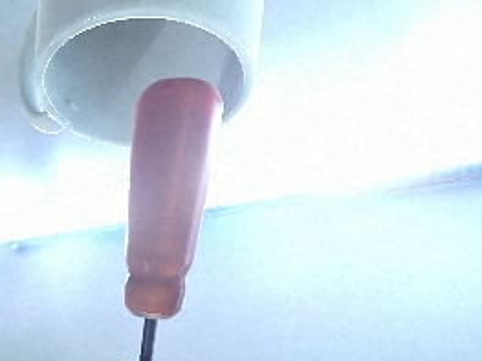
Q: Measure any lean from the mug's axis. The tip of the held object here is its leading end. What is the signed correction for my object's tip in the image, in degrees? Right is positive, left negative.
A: -2°

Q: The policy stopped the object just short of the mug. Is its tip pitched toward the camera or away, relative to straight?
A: Its tip is pitched toward the camera.

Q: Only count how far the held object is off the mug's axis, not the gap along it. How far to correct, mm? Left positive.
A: 16 mm

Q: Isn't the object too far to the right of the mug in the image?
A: Yes

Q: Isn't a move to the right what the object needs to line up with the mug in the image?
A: No

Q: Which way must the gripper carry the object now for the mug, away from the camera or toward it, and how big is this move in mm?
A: Away from the camera, 16 mm.

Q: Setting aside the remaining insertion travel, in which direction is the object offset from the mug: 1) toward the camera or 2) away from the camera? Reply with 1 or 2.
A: 1

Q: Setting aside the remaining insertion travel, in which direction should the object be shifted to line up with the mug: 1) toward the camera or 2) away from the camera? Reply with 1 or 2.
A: 2
